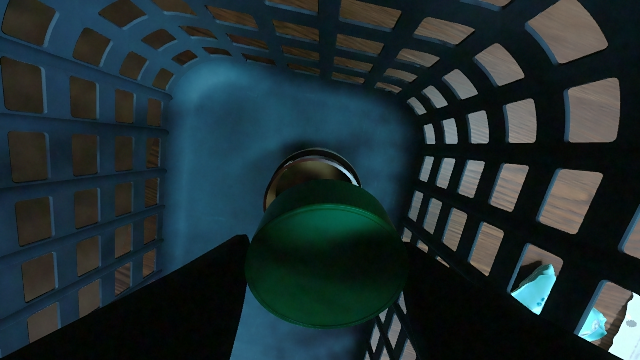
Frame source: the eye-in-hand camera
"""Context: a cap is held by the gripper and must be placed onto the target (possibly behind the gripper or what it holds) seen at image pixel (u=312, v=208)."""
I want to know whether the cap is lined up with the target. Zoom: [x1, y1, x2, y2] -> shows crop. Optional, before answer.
[180, 90, 450, 360]
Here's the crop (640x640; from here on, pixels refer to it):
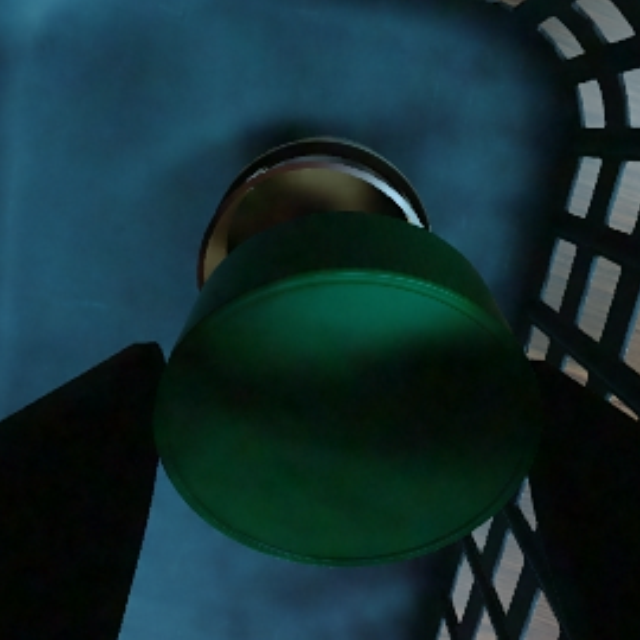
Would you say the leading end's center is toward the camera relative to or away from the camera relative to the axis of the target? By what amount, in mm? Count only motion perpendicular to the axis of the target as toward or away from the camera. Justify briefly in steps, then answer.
Leading end at x=344, y=355, target at x=315, y=280
Gap along the axis ≈ 16.0 mm
Pushed straight on, it lands at x=344, y=324
Its miss has a component of 41.1 px away from the camera
Scale that way ≈ 3.77 px/mm
Offset = 41.1 / 3.77 = 10.9 mm
Answer: Away, 10.9 mm
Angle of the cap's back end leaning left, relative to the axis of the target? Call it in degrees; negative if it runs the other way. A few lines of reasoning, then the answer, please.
Leading end at x=344, y=355
20 mm back along its center line: x=346, y=428
If it were straight, that would be at x=343, y=411
The difference has a component of 4.9 px right
At about 5.65 px/mm, that's 4.9 / 5.65 = 0.9 mm
Its back end leans asin(0.9 / 20) = 3° that way, so its leading end points left
Answer: -3
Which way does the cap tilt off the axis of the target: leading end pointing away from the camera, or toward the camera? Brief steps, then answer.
If it were straight, the cap would be seen about 28° from end-on
It's seen about 38° from end-on
Its back end leans 38 - 28 = 10° away from the camera, so its leading end points toward the camera
Answer: Toward
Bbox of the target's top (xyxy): [197, 161, 434, 388]
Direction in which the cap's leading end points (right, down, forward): [0.00, -0.36, 0.93]
